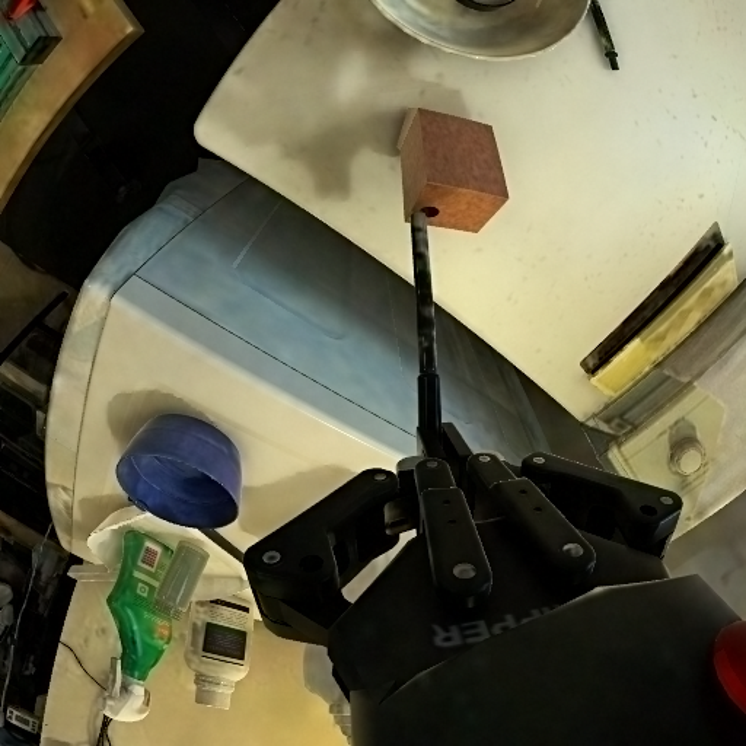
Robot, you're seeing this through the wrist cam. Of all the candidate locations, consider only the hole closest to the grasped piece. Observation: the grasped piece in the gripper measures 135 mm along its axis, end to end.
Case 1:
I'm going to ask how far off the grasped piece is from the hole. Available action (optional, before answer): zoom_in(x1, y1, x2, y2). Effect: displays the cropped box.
zoom_in(340, 150, 490, 300)
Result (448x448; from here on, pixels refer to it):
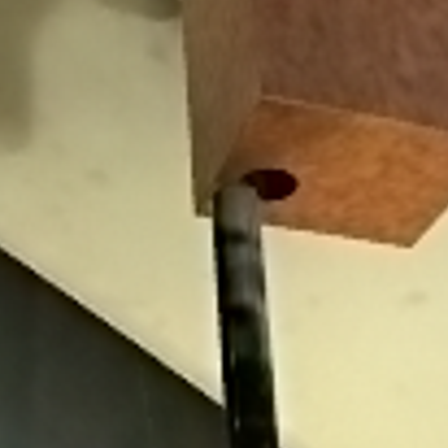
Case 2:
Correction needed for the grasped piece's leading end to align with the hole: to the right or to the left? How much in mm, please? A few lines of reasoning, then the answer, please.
Leading end at (233,192), hole at (267,185)
Gap along the axis ≈ 3.9 mm
Pushed straight in, it lands at (232,174)
Its miss has a component of 34.0 px to the left
Scale that way ≈ 5.65 px/mm
Offset = 34.0 / 5.65 = 6.0 mm
Answer: right, 6.0 mm
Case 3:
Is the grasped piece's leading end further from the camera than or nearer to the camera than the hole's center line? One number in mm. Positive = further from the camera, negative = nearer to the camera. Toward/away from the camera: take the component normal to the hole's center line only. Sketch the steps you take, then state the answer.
Leading end at (233,192), hole at (267,185)
Gap along the axis ≈ 3.9 mm
Pushed straight in, it lands at (232,174)
Its miss has a component of 13.0 px nearer to the camera
Scale that way ≈ 3.07 px/mm
Offset = 13.0 / 3.07 = 4.2 mm
Answer: -4.2
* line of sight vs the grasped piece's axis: 57°
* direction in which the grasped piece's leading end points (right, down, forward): [-0.02, -0.99, 0.16]
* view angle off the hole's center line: 56°
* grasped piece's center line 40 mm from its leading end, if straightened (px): (247,400)
